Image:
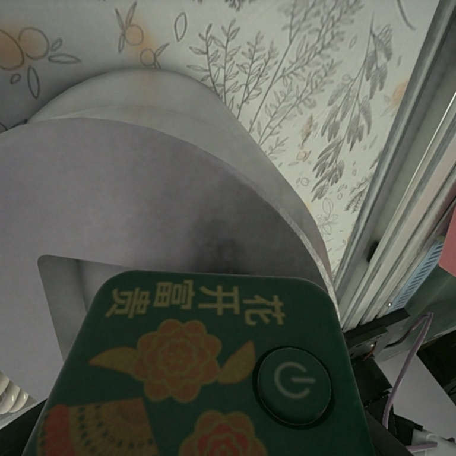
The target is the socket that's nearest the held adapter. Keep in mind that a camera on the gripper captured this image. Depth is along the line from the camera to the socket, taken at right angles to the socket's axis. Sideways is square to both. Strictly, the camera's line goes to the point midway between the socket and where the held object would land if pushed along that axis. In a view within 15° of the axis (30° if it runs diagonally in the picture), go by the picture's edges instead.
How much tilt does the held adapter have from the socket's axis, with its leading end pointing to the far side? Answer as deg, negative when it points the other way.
-8
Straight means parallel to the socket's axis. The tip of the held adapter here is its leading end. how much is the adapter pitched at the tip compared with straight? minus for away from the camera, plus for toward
+8°
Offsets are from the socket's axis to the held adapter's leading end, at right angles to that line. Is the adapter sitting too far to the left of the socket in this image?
No
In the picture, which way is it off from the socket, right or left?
right
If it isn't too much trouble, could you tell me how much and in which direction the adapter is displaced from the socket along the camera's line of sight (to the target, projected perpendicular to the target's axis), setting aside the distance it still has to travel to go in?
28 mm toward the camera
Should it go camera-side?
No.
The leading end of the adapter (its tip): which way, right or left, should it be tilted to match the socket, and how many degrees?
Right, 12°
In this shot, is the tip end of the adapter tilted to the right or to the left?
It's tilted to the left.
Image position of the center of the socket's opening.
(125, 332)
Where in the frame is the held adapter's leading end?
(216, 331)
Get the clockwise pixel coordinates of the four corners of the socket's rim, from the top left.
(34, 252), (205, 278), (202, 399), (65, 371)
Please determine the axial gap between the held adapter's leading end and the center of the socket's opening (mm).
8 mm
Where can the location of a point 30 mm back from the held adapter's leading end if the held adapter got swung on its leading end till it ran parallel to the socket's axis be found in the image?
(188, 429)
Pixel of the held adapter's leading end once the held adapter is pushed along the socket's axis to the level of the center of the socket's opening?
(221, 312)
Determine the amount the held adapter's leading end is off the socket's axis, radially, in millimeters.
39 mm
